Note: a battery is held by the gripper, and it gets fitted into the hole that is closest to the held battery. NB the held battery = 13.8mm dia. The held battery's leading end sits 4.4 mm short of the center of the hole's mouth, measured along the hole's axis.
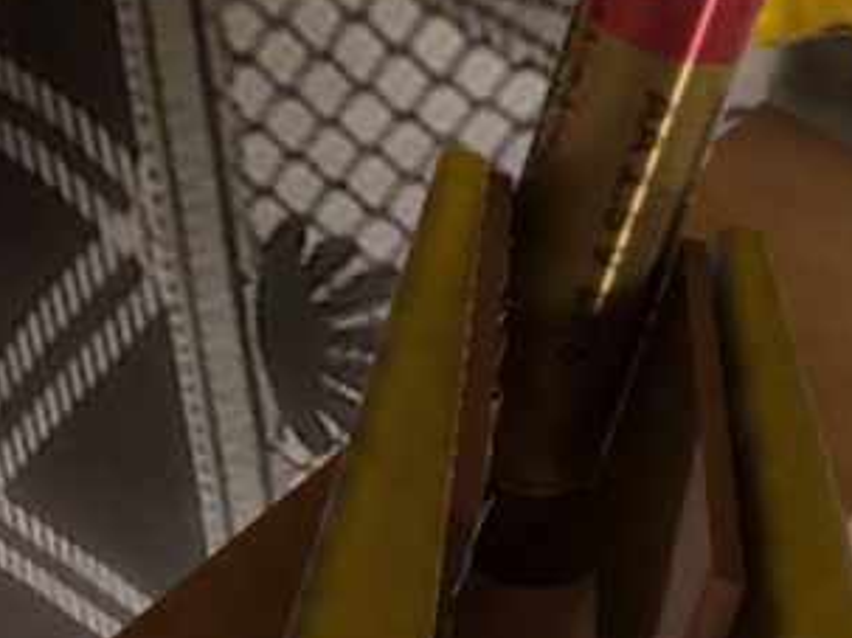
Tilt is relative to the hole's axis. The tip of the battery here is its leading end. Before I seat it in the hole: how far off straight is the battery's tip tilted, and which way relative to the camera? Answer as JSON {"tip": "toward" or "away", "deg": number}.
{"tip": "toward", "deg": 9}
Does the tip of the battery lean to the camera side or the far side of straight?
It leans to the camera side, by 9°.
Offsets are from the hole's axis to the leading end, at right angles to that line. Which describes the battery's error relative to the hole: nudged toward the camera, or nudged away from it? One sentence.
It's nudged away from the camera.
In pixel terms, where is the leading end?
(517, 448)
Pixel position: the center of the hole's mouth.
(515, 512)
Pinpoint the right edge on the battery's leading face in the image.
(593, 476)
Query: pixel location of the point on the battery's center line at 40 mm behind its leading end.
(659, 33)
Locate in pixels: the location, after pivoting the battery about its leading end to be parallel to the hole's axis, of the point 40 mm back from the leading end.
(651, 67)
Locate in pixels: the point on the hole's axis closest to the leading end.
(527, 476)
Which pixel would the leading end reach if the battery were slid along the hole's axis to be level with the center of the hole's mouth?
(504, 484)
